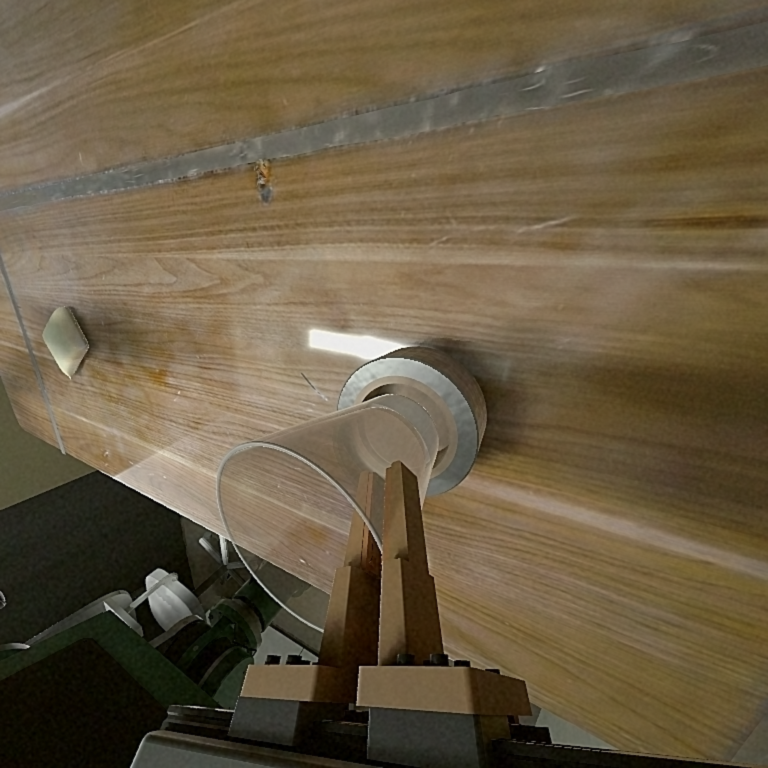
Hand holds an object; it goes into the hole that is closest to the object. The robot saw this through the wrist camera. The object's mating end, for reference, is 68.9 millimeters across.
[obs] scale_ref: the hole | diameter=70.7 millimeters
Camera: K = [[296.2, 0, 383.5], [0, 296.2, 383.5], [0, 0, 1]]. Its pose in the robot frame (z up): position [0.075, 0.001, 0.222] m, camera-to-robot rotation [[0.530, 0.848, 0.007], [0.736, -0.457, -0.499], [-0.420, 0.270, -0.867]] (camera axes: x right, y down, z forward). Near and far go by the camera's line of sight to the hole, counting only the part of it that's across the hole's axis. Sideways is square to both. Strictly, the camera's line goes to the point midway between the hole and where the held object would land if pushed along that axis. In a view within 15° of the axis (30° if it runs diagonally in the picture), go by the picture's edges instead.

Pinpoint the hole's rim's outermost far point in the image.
(374, 459)
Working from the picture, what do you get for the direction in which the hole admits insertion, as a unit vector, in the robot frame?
[0.00, 0.00, -1.00]
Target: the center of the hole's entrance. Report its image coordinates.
(400, 430)
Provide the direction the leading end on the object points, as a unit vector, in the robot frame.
[0.00, 0.05, -1.00]
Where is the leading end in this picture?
(399, 432)
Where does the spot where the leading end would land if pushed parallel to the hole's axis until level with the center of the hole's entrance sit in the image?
(400, 430)
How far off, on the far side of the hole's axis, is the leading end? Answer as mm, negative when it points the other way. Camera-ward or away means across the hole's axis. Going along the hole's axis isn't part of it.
0
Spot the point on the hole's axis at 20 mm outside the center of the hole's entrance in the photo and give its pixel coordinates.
(389, 443)
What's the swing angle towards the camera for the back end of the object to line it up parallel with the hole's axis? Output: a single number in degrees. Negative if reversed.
3
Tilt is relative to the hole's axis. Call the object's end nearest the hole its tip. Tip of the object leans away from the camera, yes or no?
No
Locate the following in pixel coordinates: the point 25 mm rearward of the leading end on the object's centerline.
(382, 449)
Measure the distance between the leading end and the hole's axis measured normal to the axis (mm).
0
